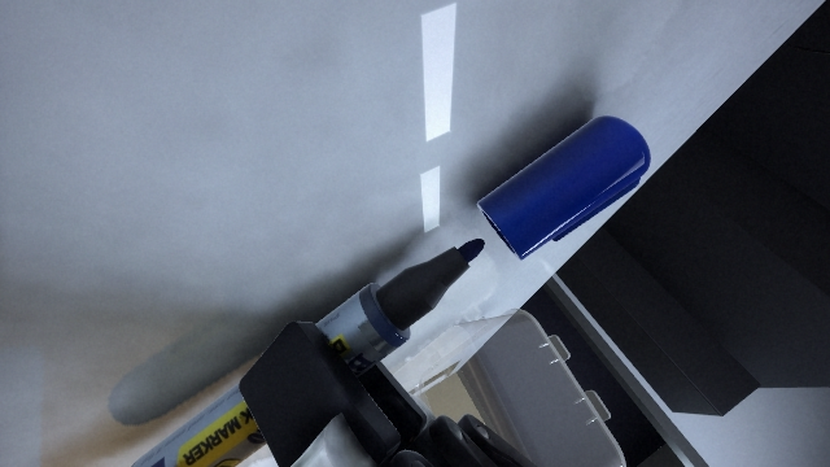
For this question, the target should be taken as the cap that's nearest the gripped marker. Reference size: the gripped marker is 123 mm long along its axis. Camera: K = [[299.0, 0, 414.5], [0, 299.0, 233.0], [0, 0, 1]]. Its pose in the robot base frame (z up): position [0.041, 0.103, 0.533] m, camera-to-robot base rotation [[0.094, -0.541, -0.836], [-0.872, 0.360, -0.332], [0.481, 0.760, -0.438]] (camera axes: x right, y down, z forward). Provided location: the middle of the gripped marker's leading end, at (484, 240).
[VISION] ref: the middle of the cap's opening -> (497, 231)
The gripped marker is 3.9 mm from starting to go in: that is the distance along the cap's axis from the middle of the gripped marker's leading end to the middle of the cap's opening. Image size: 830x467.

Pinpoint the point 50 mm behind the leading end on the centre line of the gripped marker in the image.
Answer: (336, 350)

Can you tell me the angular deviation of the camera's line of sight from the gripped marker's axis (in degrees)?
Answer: 85 degrees

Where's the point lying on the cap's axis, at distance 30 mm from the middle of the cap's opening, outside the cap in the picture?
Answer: (403, 299)

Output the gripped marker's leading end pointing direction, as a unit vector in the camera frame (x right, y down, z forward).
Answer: [0.79, -0.61, -0.08]

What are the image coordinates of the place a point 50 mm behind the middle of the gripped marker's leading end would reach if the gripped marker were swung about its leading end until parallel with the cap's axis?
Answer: (340, 342)

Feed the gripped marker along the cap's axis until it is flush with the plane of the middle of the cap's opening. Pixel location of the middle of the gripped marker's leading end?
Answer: (496, 231)

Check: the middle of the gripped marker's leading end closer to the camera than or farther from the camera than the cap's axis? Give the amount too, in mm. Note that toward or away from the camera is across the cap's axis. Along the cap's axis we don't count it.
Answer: Hard to tell from this view: probably between 14.0 mm closer and 8.0 mm farther. I'd look again from closer, or from another side.

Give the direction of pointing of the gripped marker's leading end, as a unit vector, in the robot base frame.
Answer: [0.47, -0.88, -0.04]

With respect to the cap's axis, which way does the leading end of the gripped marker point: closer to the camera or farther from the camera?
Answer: Farther

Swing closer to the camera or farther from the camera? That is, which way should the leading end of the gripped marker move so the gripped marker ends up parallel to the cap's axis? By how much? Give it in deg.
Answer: Closer, 5 degrees

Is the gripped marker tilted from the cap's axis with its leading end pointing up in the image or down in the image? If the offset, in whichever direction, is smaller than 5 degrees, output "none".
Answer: none

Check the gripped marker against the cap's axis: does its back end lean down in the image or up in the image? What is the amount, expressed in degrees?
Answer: Down, 1 degree

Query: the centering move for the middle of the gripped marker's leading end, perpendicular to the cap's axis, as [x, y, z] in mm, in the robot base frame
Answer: [2.5, 1.5, 1.2]
